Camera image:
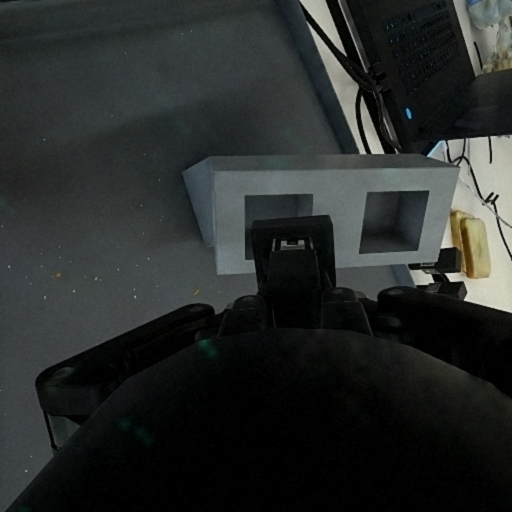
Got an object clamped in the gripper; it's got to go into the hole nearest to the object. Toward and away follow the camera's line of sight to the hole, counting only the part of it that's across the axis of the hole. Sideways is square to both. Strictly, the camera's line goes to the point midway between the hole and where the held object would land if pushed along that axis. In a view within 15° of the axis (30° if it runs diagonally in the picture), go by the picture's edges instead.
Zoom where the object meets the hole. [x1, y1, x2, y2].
[200, 120, 430, 350]
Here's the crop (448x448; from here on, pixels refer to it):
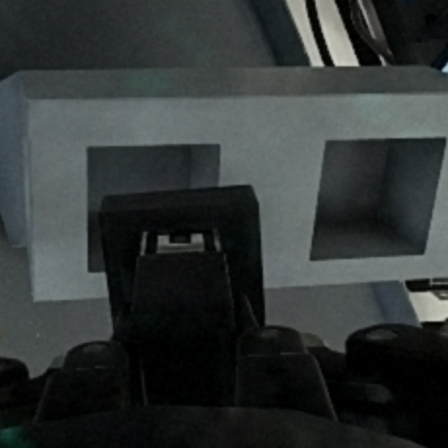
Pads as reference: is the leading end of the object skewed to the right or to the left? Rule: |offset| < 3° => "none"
none
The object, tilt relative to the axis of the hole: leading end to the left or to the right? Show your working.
Leading end at (183, 257)
50 mm back along its center line: (184, 353)
If it were straight, that would be at (239, 351)
The difference has a component of 48.1 px to the left
At about 4.56 px/mm, that's 48.1 / 4.56 = 10.5 mm
Its back end leans asin(10.5 / 50) = 12° that way, so its leading end points to the right
Answer: right
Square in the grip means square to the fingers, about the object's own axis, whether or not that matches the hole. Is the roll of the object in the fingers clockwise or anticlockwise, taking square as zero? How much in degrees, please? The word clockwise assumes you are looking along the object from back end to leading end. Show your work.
Across its leading end, its midline runs from (110, 262) to (259, 253)
Square in the fingers, that would run from (110, 264) to (259, 251)
So it's rolled about 1° clockwise
Answer: clockwise, 1°
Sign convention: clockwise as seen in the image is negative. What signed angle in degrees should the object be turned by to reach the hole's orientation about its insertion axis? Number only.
-7
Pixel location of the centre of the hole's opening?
(153, 209)
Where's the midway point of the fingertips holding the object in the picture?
(186, 336)
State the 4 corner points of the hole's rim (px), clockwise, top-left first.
(86, 146), (224, 143), (213, 266), (86, 273)
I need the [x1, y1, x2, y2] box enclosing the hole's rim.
[86, 143, 224, 273]
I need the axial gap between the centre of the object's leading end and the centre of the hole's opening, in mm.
40.0 mm
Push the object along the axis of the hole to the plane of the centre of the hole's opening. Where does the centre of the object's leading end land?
(154, 208)
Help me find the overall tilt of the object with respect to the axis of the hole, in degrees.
14°
